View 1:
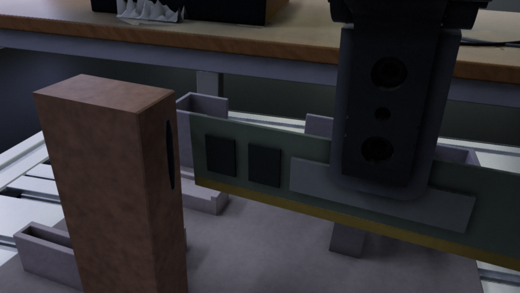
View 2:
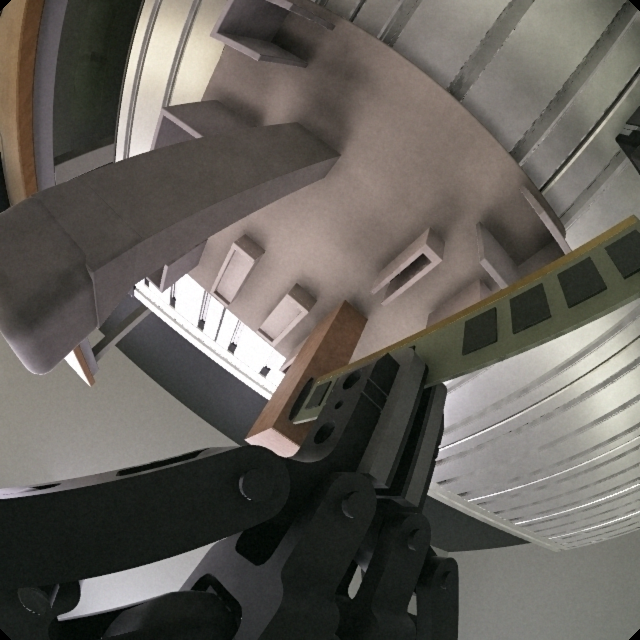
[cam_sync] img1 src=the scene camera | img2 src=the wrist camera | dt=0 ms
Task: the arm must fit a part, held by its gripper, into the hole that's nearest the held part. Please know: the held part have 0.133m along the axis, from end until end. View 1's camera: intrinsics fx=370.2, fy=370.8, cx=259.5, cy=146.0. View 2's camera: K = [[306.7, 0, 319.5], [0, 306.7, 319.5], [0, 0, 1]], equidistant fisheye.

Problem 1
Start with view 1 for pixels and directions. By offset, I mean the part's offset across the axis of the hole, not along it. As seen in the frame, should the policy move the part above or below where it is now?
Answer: Below
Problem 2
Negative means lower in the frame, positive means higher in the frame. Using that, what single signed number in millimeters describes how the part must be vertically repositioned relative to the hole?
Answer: -4 mm
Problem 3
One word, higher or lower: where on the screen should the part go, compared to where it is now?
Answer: lower
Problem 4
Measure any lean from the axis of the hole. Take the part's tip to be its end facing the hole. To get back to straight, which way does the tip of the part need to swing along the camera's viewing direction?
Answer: Toward the camera
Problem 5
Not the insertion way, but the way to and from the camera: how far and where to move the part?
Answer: 2 mm farther from the camera
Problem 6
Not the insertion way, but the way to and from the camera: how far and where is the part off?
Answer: 2 mm too close to the camera
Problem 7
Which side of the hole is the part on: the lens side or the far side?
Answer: the lens side
